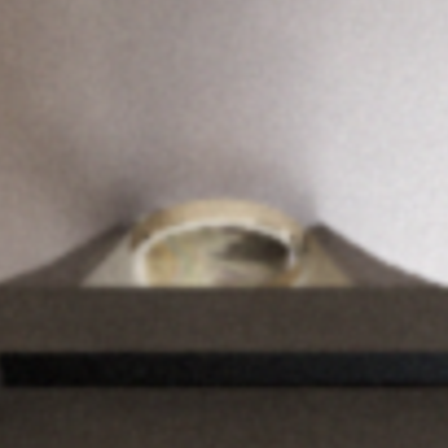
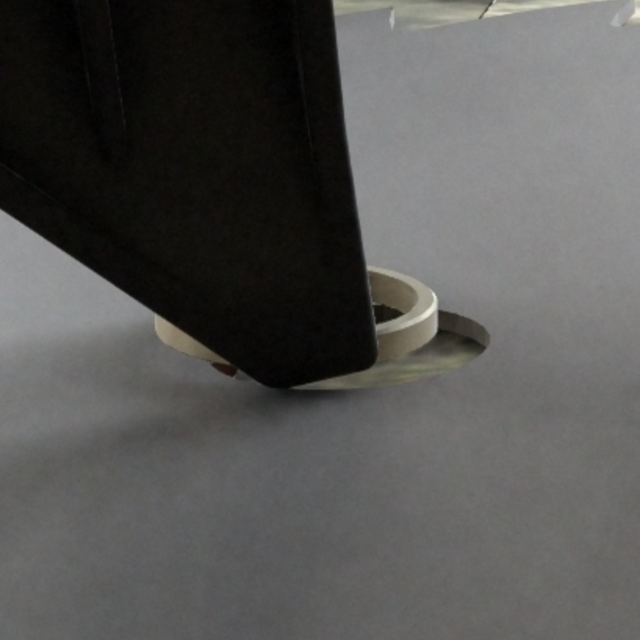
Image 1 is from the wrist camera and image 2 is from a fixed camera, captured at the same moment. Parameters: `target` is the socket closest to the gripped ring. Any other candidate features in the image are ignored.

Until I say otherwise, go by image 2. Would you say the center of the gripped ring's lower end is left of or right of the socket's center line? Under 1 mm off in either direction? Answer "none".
left
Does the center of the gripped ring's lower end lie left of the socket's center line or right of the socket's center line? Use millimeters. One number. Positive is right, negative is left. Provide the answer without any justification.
-5
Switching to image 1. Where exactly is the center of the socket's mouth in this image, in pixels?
(200, 259)
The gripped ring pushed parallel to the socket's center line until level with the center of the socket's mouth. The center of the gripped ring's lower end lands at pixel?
(219, 242)
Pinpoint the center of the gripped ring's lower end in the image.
(219, 251)
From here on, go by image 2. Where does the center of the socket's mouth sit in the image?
(348, 346)
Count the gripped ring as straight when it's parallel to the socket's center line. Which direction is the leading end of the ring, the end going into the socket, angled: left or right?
left
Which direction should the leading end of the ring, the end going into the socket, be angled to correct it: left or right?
right
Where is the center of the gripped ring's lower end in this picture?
(296, 328)
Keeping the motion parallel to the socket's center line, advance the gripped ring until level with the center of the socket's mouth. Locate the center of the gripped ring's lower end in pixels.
(297, 342)
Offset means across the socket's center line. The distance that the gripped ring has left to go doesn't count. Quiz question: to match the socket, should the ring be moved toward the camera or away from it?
Toward it
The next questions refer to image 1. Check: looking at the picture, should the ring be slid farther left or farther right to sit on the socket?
Farther left
